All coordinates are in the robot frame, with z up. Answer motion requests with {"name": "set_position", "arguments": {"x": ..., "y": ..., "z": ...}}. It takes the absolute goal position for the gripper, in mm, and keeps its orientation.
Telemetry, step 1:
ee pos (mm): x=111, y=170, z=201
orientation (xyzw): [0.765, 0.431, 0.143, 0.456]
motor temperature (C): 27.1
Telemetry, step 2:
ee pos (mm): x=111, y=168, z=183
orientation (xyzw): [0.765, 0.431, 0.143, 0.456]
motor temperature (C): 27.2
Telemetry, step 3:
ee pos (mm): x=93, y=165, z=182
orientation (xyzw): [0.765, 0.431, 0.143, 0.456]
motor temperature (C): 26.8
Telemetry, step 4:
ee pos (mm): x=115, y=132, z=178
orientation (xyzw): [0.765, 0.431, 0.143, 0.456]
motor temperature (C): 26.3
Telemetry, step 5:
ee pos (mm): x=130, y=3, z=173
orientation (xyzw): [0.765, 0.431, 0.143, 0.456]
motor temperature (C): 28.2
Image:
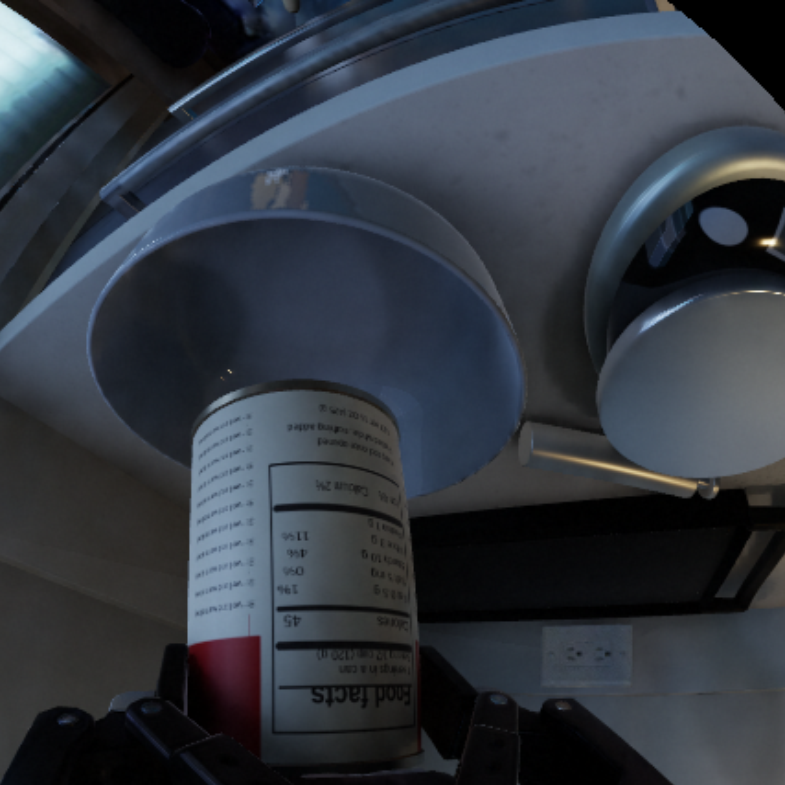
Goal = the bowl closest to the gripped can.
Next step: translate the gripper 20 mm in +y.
{"name": "set_position", "arguments": {"x": 130, "y": 23, "z": 173}}
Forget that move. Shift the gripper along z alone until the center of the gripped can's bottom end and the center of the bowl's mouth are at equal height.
{"name": "set_position", "arguments": {"x": 130, "y": 3, "z": 148}}
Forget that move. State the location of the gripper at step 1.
x=111, y=170, z=201
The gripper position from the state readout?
x=130, y=3, z=173
